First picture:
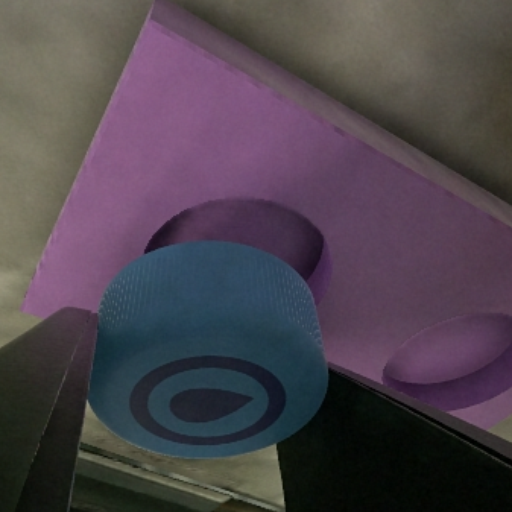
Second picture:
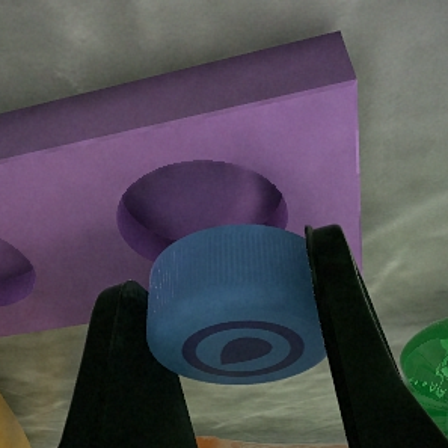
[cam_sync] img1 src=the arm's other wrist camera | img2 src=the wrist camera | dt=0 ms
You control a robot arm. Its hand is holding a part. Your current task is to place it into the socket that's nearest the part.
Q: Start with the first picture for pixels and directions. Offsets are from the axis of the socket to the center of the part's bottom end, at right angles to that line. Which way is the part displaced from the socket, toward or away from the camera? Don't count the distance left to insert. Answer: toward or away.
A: toward

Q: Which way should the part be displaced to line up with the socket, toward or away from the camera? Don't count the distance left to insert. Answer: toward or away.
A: away

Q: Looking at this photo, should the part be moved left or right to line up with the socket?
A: It should be moved right.

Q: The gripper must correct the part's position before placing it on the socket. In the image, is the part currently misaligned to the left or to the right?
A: To the left
